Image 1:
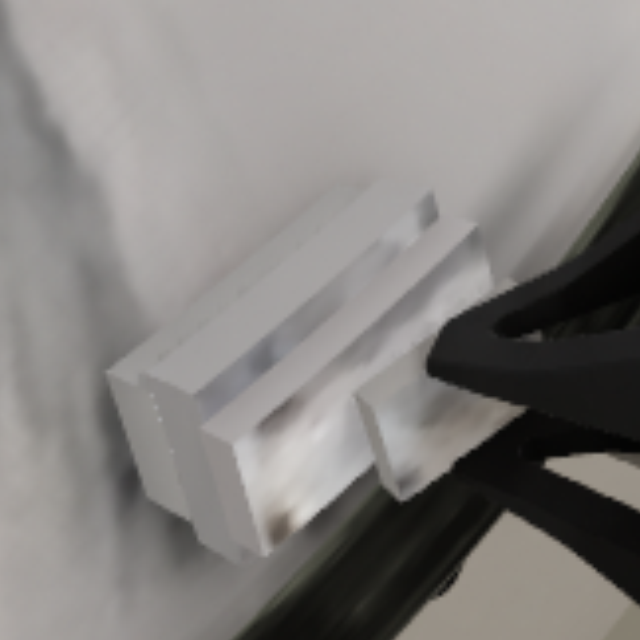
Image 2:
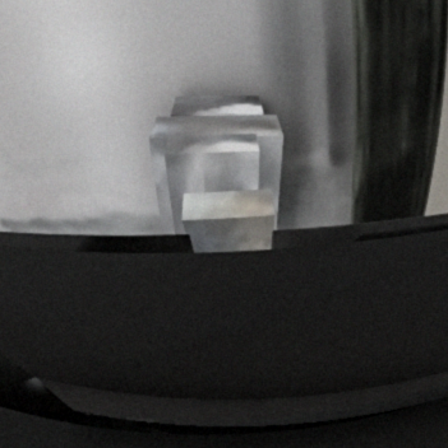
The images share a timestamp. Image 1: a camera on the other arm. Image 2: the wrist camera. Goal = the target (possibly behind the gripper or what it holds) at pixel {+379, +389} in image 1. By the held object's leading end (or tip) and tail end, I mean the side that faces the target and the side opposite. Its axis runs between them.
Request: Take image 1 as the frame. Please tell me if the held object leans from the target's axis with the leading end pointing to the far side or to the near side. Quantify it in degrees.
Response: Far side, 10°

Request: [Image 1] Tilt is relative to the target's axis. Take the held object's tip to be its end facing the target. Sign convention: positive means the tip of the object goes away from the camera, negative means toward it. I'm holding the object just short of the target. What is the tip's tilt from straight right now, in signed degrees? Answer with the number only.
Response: 10

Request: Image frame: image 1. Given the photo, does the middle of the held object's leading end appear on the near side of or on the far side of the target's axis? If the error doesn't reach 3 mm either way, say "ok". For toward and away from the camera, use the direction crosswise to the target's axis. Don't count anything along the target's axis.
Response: Far side

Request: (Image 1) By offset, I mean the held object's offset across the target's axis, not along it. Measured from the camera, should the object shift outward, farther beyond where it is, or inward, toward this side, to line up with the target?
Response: Inward

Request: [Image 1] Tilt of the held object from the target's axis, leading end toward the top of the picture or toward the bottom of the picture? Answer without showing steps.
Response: Up

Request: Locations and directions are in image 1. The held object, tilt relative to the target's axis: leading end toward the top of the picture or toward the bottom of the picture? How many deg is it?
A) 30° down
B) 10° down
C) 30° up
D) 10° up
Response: D

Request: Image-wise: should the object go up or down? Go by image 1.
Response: Down

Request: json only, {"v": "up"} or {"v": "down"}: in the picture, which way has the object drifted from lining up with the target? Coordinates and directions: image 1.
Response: {"v": "up"}

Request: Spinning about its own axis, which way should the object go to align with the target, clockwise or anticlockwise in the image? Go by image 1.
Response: It should go clockwise.

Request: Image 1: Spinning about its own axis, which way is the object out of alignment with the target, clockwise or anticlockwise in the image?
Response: It's out anticlockwise.
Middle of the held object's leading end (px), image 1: (446, 382)
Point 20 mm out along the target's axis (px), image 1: (442, 414)
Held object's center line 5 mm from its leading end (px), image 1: (458, 391)
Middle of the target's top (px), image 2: (216, 246)
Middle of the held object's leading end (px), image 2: (232, 232)
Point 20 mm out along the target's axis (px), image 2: (217, 289)
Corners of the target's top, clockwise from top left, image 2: (163, 152), (260, 150), (255, 307), (188, 309)
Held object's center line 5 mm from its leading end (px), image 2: (232, 245)
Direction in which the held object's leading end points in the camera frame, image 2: [-0.09, -0.69, 0.72]
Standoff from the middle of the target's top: 7.1 mm
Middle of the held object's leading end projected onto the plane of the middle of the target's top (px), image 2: (231, 218)
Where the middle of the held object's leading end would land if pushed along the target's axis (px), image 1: (424, 374)

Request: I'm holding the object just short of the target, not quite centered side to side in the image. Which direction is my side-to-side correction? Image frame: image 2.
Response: Leftward.

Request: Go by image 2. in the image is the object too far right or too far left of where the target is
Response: too far right

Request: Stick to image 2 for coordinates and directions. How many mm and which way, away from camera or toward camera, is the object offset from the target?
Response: 13.4 mm toward the camera.

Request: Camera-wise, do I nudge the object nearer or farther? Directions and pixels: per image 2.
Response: farther
